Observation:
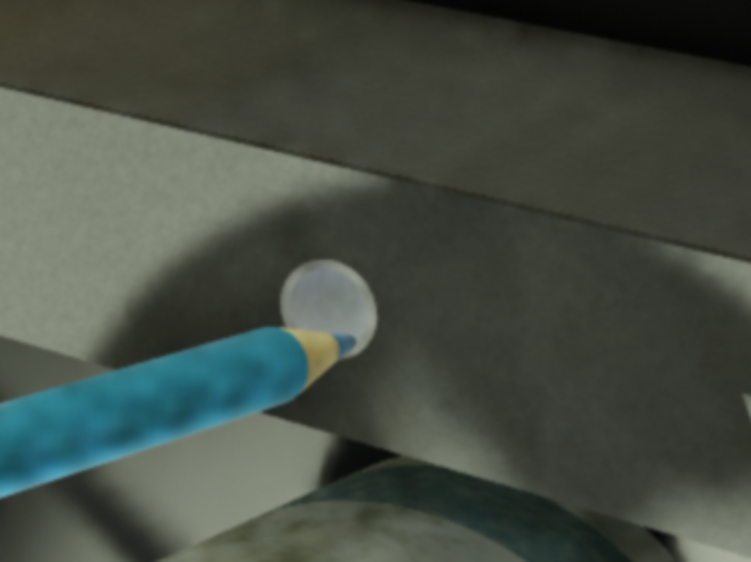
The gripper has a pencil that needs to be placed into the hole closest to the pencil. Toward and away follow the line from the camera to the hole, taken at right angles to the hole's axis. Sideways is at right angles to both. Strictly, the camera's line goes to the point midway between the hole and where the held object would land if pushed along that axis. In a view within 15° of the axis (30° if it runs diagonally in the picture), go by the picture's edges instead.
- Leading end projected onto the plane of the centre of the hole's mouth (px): (362, 333)

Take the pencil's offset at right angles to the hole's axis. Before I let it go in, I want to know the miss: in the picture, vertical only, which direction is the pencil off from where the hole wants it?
Down
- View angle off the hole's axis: 31°

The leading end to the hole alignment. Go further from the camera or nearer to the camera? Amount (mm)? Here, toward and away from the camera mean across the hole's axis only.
Further, 1.7 mm
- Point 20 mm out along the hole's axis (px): (227, 371)
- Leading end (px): (351, 341)

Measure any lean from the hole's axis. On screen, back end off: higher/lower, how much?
Higher, 8°

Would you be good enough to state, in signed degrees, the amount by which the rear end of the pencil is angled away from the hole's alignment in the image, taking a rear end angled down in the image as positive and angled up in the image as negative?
-8°
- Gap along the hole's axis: 2.4 mm
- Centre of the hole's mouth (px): (328, 309)
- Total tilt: 8°
